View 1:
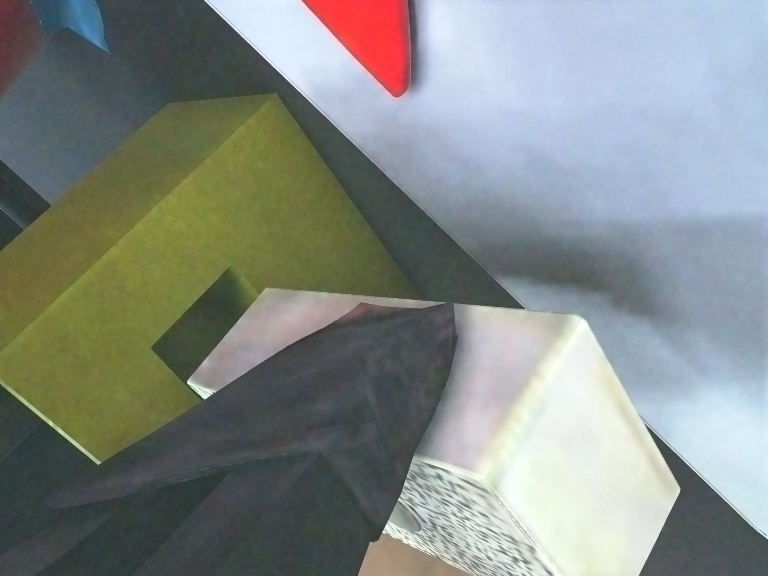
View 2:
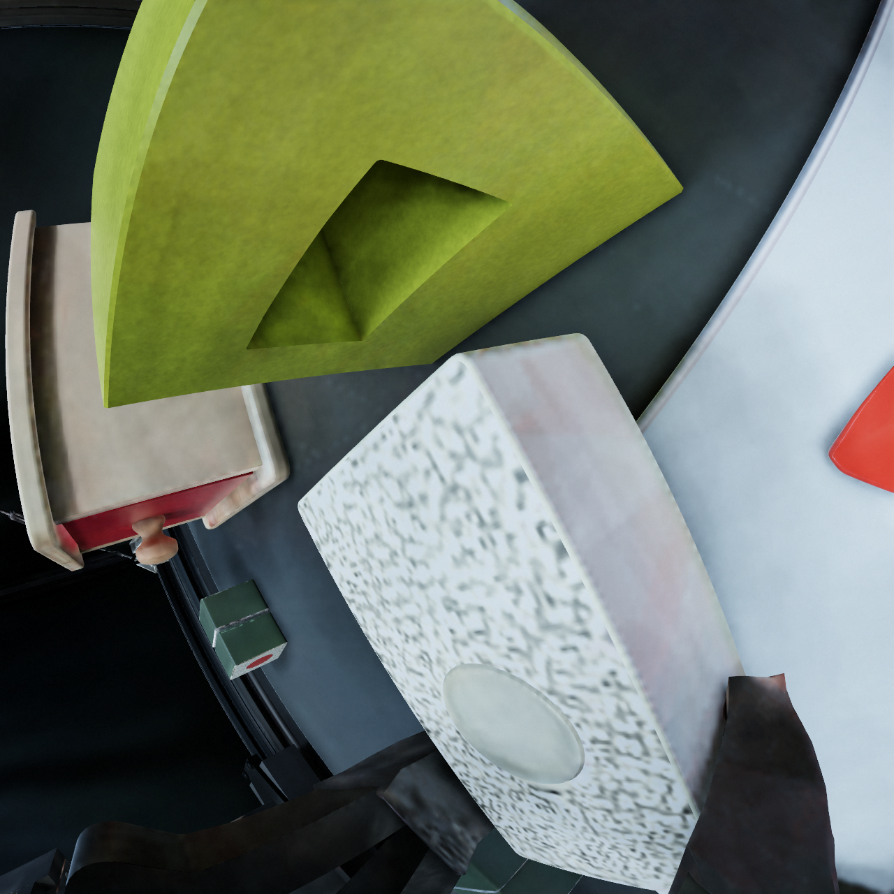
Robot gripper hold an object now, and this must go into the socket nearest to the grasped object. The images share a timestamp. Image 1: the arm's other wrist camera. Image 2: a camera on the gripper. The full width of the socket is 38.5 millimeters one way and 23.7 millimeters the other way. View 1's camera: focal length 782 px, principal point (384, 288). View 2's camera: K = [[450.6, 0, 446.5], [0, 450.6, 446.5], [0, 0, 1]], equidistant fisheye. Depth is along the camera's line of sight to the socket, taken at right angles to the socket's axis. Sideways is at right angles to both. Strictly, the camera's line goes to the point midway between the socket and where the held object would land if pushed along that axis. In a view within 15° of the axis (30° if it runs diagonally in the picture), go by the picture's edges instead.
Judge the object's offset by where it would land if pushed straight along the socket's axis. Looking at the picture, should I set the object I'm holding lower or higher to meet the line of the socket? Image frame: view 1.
higher

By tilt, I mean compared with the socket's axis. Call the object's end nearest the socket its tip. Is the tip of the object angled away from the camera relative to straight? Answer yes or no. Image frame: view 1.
yes

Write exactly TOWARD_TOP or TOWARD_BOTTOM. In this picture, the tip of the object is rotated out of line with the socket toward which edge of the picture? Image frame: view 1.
TOWARD_BOTTOM

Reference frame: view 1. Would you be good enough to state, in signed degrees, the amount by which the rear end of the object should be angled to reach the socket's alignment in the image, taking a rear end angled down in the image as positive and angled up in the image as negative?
+6°

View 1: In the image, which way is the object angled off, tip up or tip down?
Tip down

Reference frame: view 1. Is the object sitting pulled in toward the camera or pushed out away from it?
Pulled in toward the camera, 3 mm.

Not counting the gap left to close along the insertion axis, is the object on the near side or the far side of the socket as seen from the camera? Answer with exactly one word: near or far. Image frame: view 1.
near
